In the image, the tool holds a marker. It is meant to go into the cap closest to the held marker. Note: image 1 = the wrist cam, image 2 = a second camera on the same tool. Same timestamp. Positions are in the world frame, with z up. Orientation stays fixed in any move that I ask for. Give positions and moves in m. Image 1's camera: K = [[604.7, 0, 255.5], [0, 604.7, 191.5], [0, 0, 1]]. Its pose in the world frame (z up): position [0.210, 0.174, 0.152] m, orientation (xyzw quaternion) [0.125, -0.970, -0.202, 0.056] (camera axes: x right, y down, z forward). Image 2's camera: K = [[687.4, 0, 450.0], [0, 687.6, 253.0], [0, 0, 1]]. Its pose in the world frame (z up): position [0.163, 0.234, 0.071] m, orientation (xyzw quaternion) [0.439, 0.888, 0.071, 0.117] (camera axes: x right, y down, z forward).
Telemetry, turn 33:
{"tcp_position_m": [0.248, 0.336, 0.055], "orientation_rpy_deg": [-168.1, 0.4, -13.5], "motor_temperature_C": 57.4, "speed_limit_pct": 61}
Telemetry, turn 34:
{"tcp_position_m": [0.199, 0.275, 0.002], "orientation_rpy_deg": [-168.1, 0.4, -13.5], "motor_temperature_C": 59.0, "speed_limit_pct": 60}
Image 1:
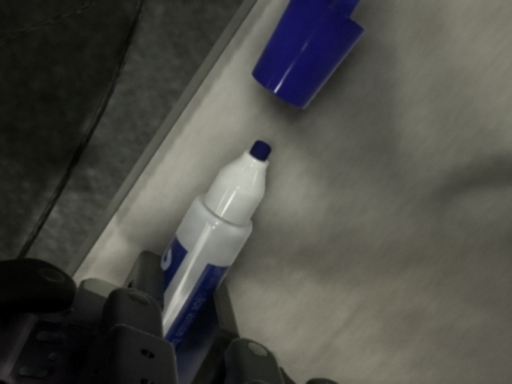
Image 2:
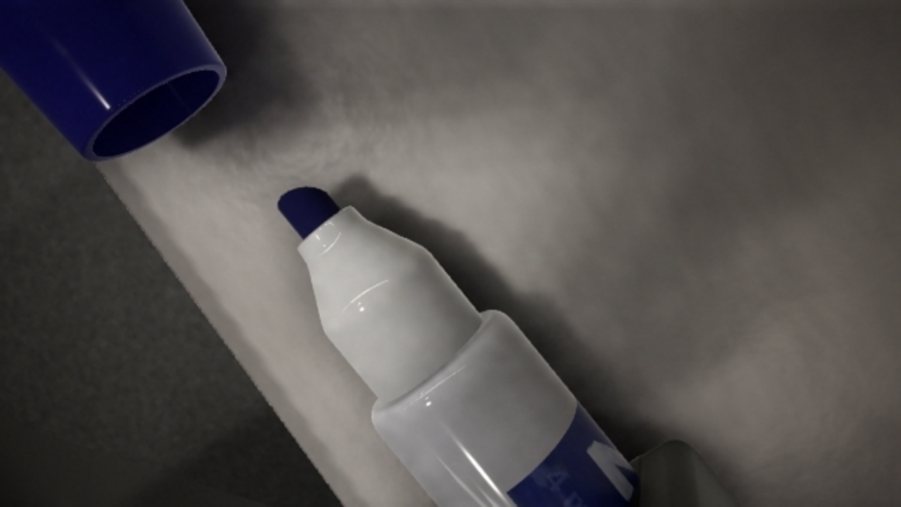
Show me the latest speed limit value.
60%
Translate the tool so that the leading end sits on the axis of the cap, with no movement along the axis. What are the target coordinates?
[0.204, 0.274, 0.004]
